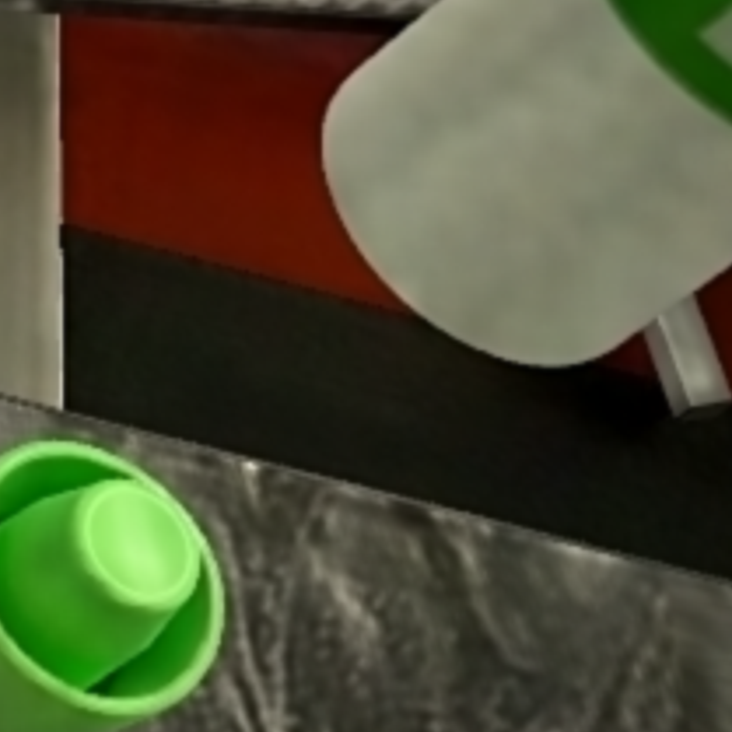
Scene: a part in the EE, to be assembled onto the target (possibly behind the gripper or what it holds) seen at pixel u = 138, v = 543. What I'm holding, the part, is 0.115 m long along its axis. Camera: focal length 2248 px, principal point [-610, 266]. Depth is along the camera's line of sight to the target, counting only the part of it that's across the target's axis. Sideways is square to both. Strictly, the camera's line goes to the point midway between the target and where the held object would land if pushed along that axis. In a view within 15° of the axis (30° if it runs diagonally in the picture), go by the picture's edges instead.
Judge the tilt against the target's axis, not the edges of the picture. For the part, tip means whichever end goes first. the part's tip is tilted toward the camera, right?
yes
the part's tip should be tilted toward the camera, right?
no
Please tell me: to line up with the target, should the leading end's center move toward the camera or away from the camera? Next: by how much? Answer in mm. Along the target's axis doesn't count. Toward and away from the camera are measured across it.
Toward, 3.8 mm
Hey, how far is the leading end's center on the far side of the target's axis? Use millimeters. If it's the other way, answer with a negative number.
3.8
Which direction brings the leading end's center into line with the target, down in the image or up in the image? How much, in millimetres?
Down, 4.7 mm
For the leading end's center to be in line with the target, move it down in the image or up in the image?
Down
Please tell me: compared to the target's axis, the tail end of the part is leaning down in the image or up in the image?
Up
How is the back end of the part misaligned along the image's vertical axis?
Tilted up
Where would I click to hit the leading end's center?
[474, 212]
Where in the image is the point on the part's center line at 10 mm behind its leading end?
[617, 102]
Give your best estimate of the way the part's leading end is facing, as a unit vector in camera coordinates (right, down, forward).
[-0.28, 0.50, 0.82]
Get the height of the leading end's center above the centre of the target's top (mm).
32.6 mm
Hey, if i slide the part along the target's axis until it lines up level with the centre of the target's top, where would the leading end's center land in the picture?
[132, 454]
